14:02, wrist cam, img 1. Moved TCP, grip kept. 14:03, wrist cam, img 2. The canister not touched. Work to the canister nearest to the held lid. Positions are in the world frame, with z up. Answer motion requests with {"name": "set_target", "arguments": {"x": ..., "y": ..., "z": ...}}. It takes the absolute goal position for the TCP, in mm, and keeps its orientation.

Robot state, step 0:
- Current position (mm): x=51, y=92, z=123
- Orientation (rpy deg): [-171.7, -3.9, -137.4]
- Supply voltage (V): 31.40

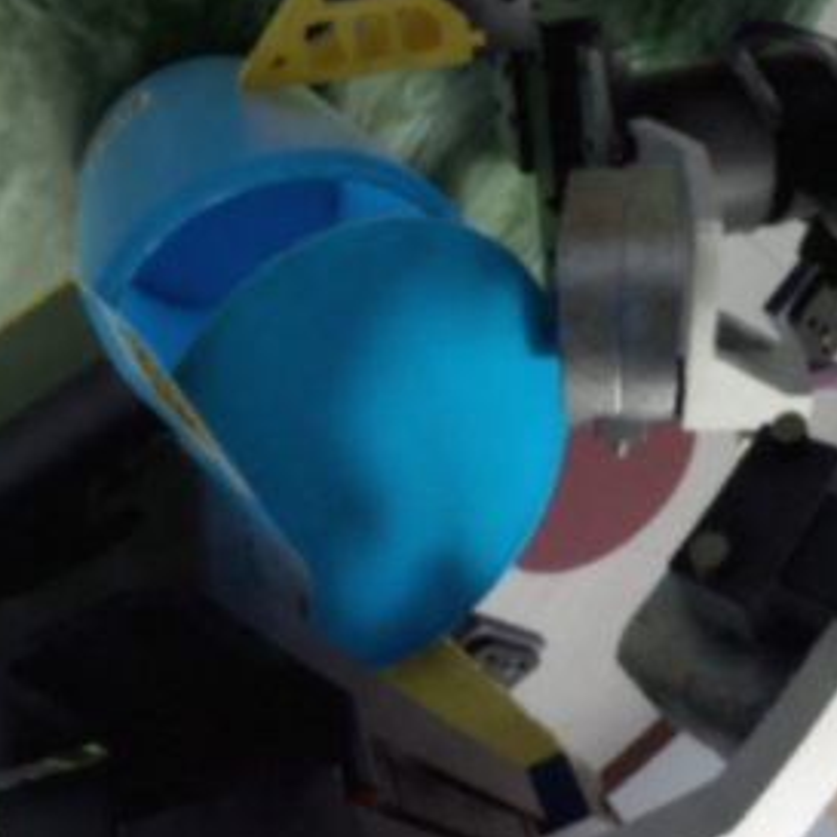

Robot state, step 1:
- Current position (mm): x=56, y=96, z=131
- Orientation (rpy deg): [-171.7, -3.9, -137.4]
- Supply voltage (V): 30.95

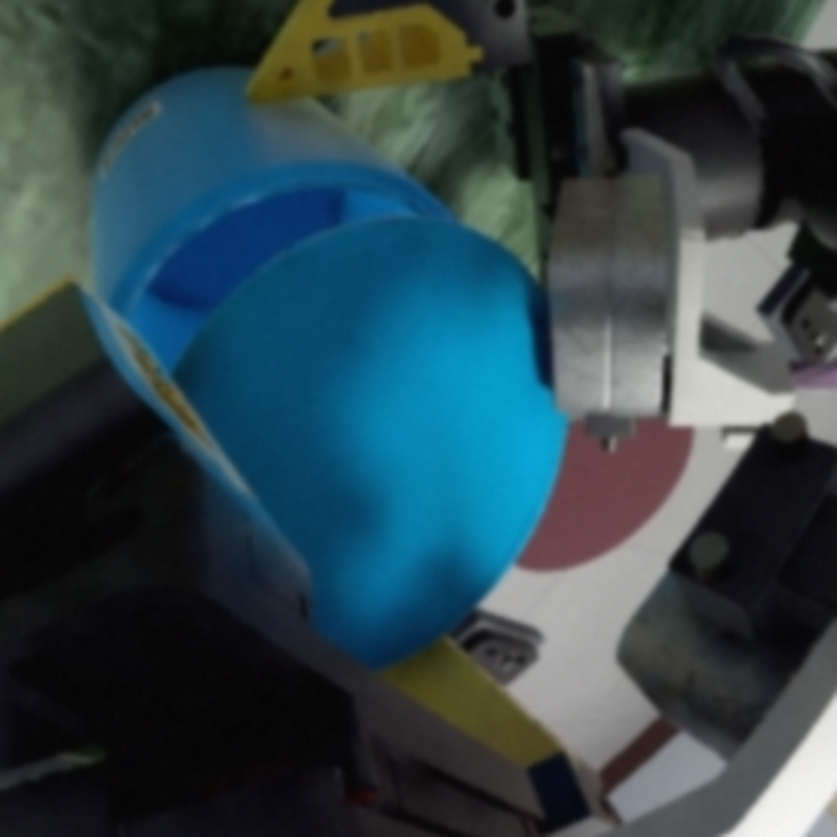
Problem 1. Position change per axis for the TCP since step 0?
x=5, y=4, z=8
